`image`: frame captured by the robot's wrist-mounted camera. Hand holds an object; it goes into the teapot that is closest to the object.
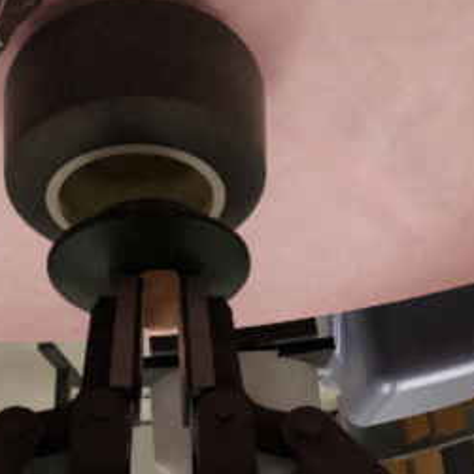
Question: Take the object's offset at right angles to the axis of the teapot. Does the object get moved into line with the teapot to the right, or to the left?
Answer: left
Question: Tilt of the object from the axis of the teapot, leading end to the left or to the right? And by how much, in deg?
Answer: right, 1°
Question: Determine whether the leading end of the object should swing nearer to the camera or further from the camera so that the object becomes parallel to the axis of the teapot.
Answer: nearer
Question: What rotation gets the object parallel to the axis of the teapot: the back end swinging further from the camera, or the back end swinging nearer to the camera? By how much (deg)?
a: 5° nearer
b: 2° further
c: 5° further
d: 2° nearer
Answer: c
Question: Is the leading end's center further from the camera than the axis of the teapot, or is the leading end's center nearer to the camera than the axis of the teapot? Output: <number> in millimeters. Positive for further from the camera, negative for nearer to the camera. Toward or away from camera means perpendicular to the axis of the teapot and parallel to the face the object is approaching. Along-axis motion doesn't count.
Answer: +0.8
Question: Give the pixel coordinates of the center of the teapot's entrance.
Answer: (135, 204)
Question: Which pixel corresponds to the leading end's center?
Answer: (148, 241)
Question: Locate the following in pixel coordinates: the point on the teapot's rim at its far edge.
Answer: (137, 245)
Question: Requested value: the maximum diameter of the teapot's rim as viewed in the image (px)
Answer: 156 px
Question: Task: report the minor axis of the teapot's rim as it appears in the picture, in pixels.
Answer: 91 px
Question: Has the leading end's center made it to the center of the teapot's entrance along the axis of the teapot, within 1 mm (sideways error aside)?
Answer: no
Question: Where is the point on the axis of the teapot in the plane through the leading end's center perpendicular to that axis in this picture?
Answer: (136, 240)
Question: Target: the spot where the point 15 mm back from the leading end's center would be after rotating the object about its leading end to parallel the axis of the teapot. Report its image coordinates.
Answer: (149, 284)
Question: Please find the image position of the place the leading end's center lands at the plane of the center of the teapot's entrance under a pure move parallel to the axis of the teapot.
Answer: (147, 206)
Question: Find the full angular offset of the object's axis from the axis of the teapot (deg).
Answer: 5°
